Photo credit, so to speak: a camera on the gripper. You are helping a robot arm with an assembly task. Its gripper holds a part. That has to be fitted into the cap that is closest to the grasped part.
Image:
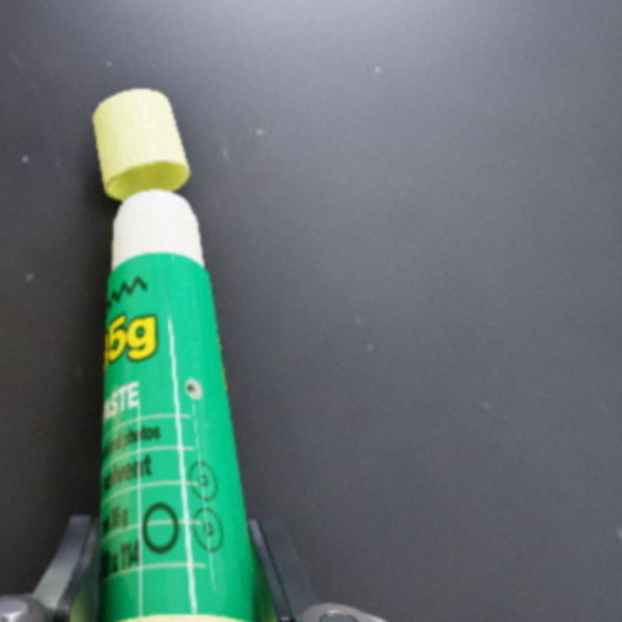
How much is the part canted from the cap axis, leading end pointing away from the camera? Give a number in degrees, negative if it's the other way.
+20
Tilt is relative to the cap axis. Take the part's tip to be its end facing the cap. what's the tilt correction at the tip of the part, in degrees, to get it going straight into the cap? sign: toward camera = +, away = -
+20°
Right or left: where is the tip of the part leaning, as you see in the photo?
right
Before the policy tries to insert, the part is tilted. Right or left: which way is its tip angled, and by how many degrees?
Right, 8 degrees
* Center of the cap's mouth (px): [147, 182]
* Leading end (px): [154, 215]
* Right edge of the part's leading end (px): [192, 210]
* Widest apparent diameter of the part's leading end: 75 px
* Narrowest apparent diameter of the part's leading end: 51 px
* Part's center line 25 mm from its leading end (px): [158, 284]
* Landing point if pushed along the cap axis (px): [146, 180]
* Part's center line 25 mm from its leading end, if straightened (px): [172, 295]
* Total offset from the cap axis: 2.0 mm
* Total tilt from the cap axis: 21 deg
